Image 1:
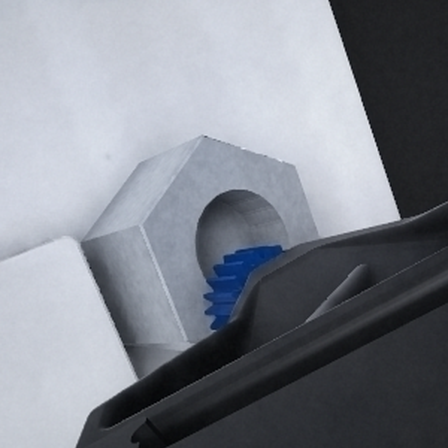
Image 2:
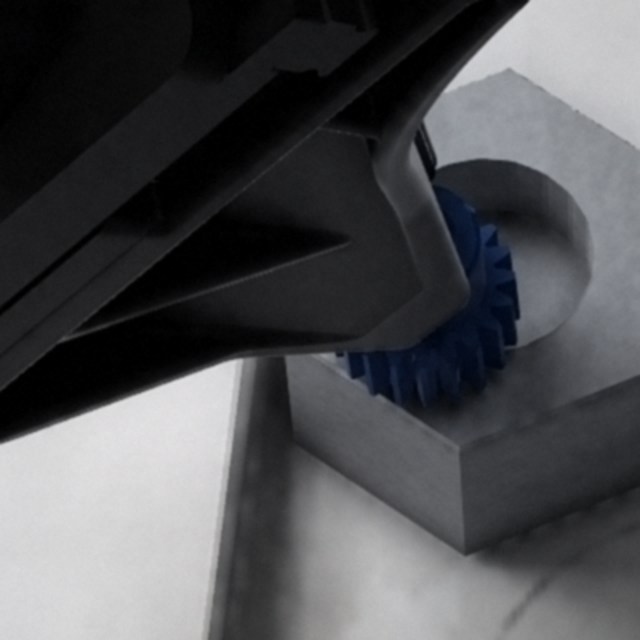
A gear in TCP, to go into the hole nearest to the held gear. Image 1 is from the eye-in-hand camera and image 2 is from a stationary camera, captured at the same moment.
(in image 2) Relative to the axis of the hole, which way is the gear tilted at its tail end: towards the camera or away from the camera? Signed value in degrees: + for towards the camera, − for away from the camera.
1

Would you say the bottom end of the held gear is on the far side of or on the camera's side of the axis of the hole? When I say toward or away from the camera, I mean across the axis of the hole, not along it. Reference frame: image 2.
camera's side

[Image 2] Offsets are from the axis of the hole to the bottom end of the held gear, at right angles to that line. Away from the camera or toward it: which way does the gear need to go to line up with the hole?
away

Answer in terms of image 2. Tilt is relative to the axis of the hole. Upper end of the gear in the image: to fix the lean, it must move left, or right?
right

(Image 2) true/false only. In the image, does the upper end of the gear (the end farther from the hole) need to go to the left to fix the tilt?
false

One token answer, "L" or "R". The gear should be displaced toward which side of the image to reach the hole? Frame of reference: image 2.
R

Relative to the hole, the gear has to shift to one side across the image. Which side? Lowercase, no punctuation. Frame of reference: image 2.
right
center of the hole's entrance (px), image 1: x=245, y=247
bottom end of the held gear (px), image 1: x=247, y=300
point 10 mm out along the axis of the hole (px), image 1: x=272, y=241
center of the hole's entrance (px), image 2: x=484, y=254
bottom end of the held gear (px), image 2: x=424, y=322
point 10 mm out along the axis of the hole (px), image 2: x=482, y=214
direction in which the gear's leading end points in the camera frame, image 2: [0.11, 0.42, 0.90]
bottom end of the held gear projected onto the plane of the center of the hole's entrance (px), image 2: x=425, y=329
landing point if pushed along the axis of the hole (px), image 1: x=242, y=301

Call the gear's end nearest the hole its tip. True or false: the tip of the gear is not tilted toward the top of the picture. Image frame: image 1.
False
